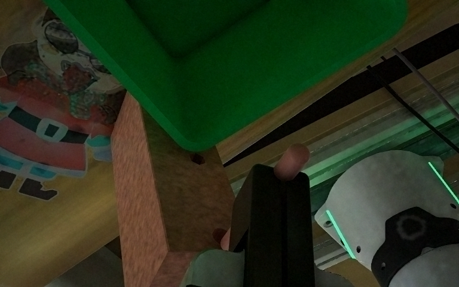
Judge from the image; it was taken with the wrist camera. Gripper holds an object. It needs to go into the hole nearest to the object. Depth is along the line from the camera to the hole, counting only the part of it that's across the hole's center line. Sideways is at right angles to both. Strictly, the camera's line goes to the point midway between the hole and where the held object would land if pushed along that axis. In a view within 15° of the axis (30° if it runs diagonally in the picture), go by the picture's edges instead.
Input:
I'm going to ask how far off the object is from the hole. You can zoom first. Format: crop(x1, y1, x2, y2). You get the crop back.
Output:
crop(170, 187, 270, 287)
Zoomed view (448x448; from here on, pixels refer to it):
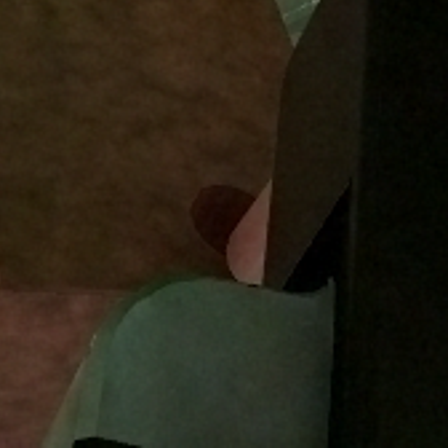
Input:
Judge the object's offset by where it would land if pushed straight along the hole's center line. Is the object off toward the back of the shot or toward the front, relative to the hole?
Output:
Toward the front
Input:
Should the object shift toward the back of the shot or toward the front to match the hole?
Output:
Toward the back
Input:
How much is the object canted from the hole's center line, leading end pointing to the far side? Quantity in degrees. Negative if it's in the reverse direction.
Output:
+22.2
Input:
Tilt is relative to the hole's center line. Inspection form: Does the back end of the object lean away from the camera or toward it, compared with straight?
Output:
The back end leans 22.2° toward the camera.
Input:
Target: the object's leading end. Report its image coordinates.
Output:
[255, 262]
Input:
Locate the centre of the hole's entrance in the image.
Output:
[235, 223]
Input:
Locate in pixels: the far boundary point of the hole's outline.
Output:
[253, 195]
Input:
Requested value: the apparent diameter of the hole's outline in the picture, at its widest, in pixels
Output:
99
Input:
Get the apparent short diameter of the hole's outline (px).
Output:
65
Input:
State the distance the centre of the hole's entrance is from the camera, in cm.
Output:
16.6 cm
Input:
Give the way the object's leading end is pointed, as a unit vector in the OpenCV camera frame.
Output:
[-0.28, 0.54, 0.79]
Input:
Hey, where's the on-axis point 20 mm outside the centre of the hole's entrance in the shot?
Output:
[337, 56]
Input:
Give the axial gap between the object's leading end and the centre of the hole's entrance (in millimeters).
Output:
2
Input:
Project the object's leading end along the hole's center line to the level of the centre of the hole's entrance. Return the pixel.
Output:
[247, 274]
